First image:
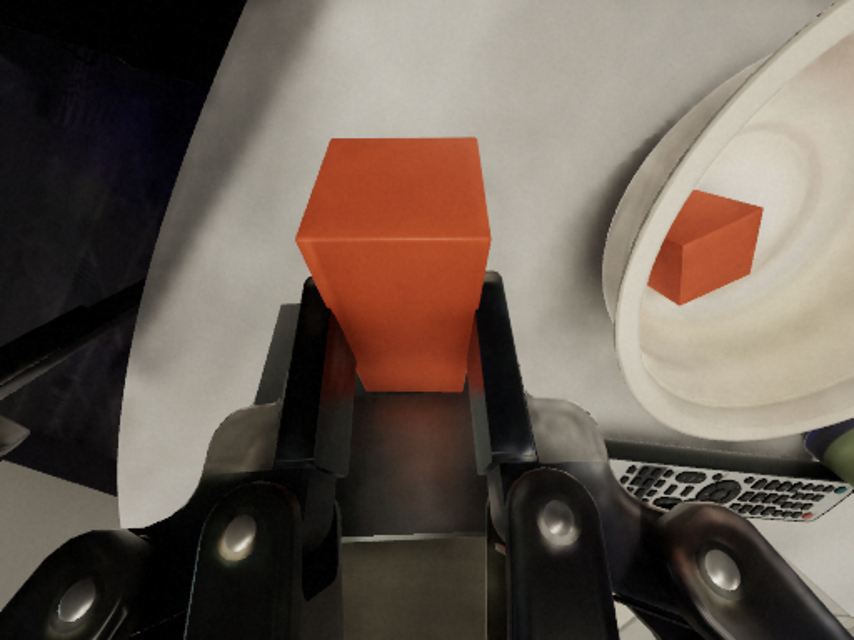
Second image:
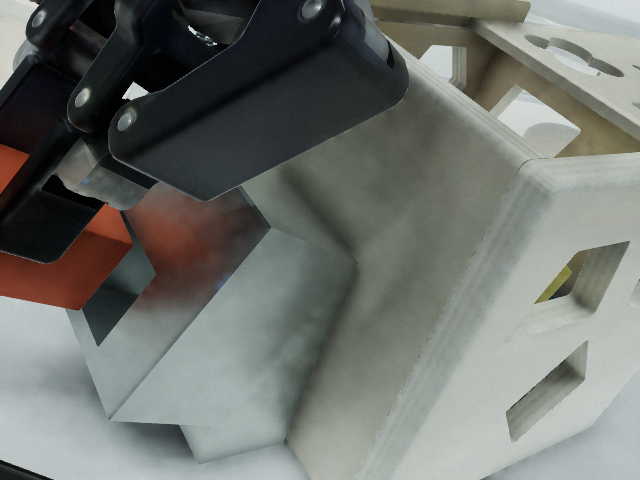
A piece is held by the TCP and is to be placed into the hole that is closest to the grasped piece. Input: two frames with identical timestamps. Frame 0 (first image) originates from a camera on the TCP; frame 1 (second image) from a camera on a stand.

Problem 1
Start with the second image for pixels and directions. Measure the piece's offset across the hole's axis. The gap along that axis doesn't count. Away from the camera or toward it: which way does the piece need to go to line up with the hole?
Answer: toward
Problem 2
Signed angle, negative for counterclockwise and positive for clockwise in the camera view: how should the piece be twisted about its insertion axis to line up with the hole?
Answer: -3°
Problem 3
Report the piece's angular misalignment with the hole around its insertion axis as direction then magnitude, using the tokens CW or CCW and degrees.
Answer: CW 3
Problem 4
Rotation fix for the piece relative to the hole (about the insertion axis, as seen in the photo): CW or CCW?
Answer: CCW
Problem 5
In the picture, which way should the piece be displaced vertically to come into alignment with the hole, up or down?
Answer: Down
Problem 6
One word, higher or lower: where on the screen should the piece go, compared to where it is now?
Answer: lower
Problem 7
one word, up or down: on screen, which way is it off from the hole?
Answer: up
